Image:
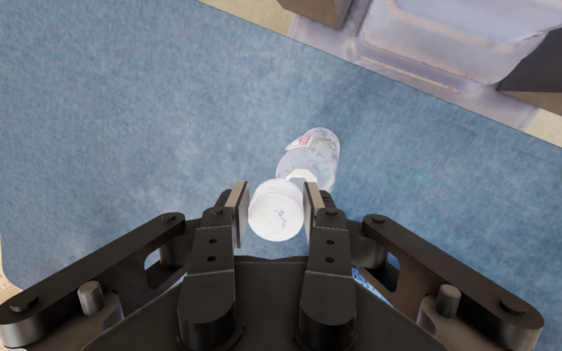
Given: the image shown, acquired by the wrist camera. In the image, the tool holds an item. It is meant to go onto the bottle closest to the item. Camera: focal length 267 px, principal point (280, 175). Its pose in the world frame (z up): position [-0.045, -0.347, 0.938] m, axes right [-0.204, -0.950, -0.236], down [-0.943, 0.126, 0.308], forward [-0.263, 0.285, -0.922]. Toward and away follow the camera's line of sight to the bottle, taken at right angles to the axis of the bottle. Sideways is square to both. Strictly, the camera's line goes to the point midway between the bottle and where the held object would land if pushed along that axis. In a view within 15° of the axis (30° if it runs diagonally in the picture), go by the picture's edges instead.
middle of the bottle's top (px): (297, 190)
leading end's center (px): (278, 201)
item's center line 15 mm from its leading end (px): (276, 212)
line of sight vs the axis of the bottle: 23.8°
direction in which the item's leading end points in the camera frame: [0.08, -0.37, 0.92]
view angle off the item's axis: 28.0°
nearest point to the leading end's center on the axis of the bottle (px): (286, 213)
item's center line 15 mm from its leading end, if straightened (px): (272, 211)
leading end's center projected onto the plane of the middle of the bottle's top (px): (291, 180)

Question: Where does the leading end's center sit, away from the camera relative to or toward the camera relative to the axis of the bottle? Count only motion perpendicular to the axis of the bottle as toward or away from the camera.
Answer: toward

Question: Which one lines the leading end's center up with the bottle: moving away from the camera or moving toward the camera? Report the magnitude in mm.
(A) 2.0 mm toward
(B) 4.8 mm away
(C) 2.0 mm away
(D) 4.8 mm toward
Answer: B

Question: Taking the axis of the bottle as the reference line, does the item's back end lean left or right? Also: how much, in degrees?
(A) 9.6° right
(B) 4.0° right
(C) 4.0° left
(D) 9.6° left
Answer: A

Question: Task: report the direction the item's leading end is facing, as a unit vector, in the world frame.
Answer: [0.09, 0.14, -0.99]

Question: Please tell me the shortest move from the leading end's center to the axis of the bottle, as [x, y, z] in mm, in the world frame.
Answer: [-8.9, -3.6, 0.0]

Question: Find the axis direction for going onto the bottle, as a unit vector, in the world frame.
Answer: [0.00, 0.00, -1.00]

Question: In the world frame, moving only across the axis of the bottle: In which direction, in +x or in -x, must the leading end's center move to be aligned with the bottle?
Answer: -x
